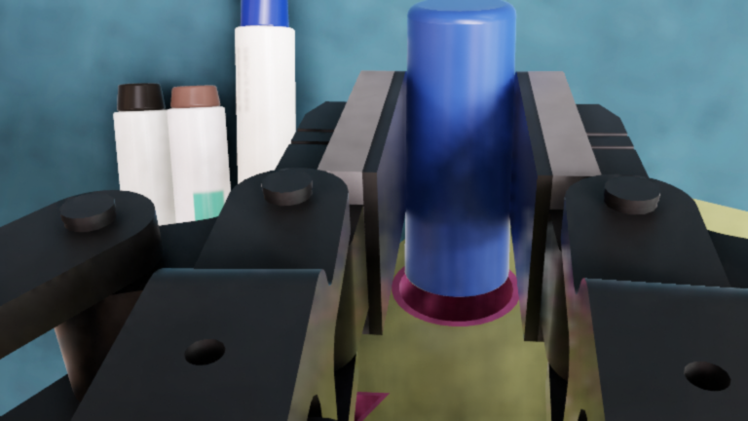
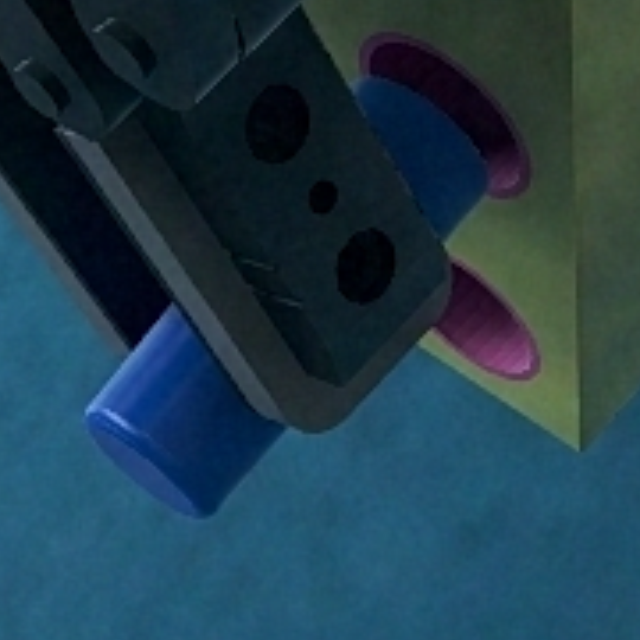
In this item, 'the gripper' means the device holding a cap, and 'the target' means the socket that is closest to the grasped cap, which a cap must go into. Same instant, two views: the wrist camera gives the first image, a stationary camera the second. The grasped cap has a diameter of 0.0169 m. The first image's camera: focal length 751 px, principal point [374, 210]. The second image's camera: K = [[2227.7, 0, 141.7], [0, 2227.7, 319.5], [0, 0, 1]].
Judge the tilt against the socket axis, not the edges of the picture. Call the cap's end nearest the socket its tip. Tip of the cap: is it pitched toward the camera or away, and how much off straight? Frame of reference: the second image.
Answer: Toward, 2.8°
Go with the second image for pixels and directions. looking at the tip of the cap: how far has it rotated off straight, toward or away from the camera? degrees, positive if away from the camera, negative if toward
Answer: -2.8°
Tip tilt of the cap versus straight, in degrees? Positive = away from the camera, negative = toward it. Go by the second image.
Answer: -2.8°
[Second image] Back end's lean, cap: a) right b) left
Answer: a
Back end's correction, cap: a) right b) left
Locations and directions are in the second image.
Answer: b
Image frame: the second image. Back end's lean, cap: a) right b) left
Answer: a
